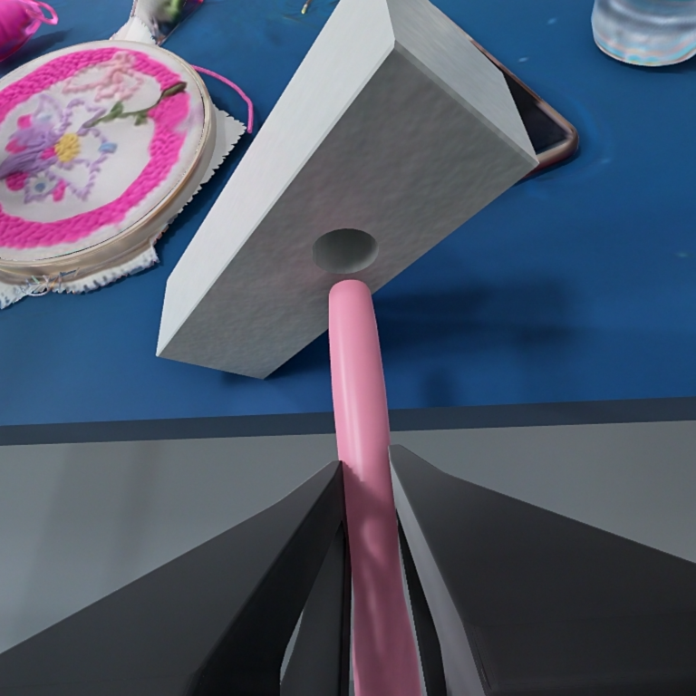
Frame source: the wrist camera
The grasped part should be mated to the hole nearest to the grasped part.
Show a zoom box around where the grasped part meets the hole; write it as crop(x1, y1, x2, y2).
crop(210, 210, 490, 490)
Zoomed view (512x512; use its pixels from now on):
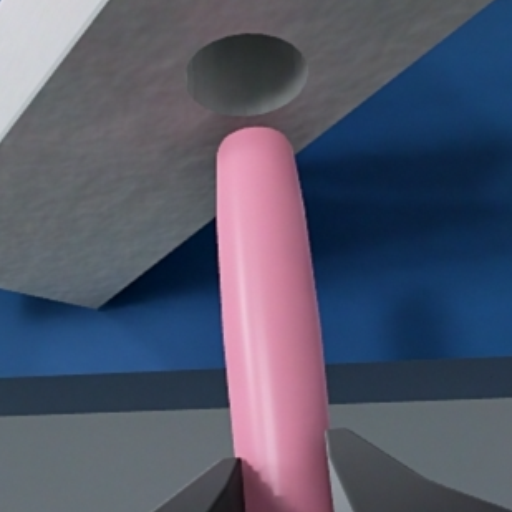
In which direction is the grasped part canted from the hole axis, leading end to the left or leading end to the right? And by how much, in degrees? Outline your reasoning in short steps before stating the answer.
Leading end at (254, 145)
50 mm back along its center line: (285, 474)
If it were straight, that would be at (283, 469)
The difference has a component of 1.6 px to the right
At about 7.82 px/mm, that's 1.6 / 7.82 = 0.2 mm
Its back end leans asin(0.2 / 50) = 0° that way
So: 0°
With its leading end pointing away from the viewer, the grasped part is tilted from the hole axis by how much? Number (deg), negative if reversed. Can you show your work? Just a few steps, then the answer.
If it were straight, the grasped part would be seen about 54° from end-on
It's seen about 58° from end-on
Its back end leans 58 - 54 = 4° away from the viewer, so its leading end points toward the viewer
So: -4
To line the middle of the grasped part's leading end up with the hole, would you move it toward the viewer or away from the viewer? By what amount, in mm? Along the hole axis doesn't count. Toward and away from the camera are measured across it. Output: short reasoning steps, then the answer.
Leading end at (254, 145), hole at (246, 77)
Gap along the axis ≈ 4.1 mm
Pushed straight in, it lands at (252, 124)
Its miss has a component of 47.5 px away from the viewer
Scale that way ≈ 4.19 px/mm
Offset = 47.5 / 4.19 = 11.3 mm
So: 11.3 mm toward
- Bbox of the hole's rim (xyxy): [184, 33, 308, 116]
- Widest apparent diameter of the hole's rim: 124 px
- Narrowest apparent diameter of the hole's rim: 83 px
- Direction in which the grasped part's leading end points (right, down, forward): [-0.08, -0.91, 0.41]
